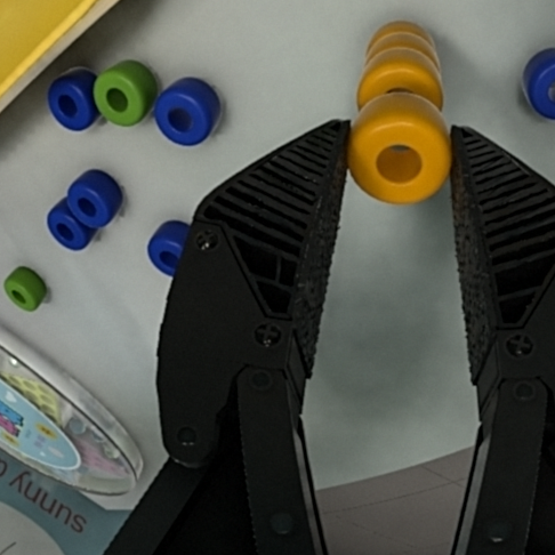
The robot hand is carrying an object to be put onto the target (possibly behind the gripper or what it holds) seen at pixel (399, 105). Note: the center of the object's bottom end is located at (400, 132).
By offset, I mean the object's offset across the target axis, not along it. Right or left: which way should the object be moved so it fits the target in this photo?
left

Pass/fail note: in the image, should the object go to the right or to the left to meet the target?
To the left

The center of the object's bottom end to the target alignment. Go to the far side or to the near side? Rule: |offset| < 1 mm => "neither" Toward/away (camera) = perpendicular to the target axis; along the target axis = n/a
Near side

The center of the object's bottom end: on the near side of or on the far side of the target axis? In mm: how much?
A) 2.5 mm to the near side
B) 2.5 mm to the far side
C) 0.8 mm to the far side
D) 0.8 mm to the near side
B

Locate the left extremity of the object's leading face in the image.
(354, 129)

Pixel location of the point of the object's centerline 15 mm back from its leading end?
(399, 157)

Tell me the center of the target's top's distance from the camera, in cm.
16.9 cm

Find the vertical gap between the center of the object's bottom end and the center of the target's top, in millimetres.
14.1 mm

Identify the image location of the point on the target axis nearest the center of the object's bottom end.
(398, 125)

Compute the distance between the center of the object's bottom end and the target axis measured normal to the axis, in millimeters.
2.6 mm
